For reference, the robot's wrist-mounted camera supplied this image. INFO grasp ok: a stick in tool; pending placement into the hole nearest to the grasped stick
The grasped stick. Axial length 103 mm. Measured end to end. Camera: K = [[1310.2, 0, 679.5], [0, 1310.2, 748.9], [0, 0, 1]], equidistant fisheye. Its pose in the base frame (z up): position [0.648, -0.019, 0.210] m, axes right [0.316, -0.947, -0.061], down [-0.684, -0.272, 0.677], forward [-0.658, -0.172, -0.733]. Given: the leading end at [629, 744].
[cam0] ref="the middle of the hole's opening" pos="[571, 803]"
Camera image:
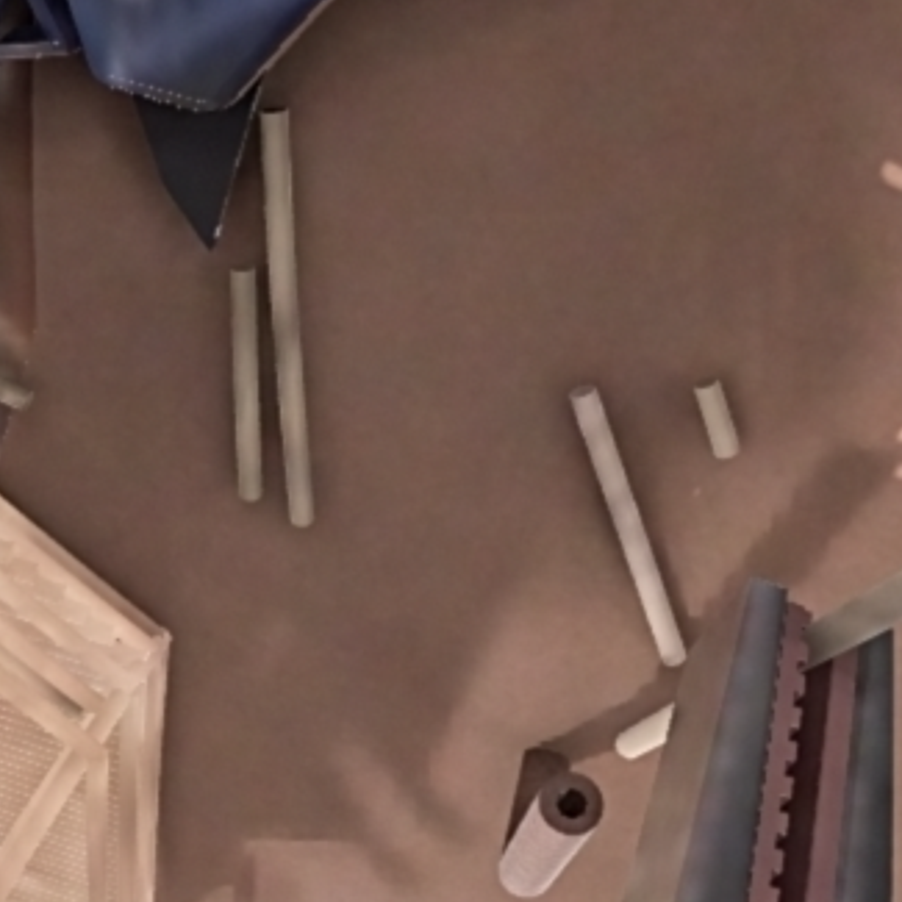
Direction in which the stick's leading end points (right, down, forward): [-0.33, 0.16, 0.93]
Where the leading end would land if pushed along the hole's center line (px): [612, 767]
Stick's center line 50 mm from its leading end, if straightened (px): [717, 623]
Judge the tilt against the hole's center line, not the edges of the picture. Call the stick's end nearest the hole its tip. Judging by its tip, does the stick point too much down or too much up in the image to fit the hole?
up
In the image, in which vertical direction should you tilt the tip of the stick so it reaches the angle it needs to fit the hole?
Down
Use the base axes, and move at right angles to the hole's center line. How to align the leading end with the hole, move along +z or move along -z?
+z
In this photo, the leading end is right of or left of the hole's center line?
Right
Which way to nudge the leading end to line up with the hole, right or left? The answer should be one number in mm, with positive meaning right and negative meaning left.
-6.8
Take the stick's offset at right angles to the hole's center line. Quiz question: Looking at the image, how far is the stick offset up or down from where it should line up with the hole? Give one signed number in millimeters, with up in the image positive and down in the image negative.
+6.7 mm
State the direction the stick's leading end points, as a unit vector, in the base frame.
[-0.82, 0.11, -0.56]
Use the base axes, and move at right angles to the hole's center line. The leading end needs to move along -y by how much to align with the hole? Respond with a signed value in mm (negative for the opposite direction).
-5.3
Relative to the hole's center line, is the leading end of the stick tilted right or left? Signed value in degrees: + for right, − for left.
-4.8
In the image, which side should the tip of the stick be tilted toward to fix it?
Right
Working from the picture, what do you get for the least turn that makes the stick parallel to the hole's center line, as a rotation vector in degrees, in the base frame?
[-3, 6, 6]
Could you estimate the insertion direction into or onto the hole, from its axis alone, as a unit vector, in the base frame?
[-0.89, 0.00, -0.46]
